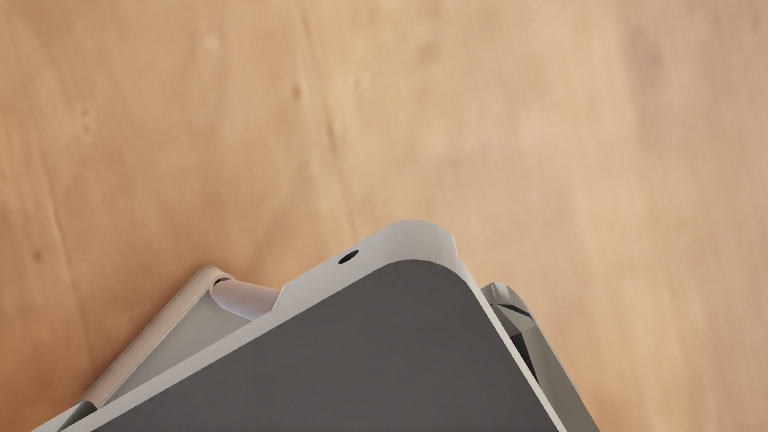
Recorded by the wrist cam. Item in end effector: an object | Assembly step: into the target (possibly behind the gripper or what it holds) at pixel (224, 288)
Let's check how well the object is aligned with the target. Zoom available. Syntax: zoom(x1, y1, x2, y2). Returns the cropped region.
zoom(150, 240, 250, 340)
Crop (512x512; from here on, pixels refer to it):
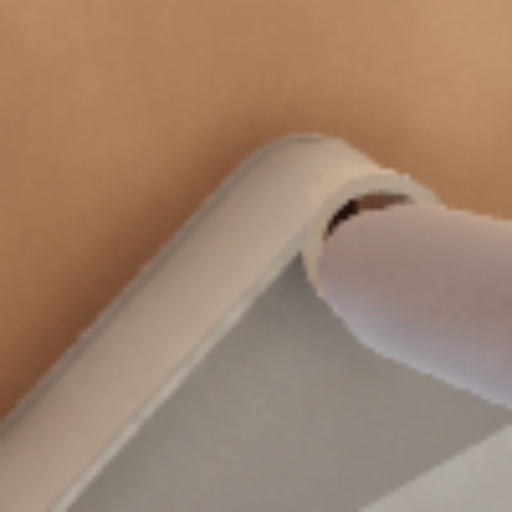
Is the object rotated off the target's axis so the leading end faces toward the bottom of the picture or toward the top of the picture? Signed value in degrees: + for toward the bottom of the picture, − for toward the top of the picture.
1.0
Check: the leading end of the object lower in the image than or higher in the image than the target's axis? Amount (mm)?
1 mm lower
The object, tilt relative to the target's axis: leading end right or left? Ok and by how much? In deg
2.0 degrees left
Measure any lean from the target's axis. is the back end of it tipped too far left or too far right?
right
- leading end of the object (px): (377, 268)
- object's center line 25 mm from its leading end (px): (427, 285)
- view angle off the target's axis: 10.6 degrees
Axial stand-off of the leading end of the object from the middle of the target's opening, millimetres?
Unclear when looking along the axis: probably 12 to 54 mm. A side view would settle it.
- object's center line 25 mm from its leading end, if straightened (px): (418, 289)
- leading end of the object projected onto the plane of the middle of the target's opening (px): (346, 253)
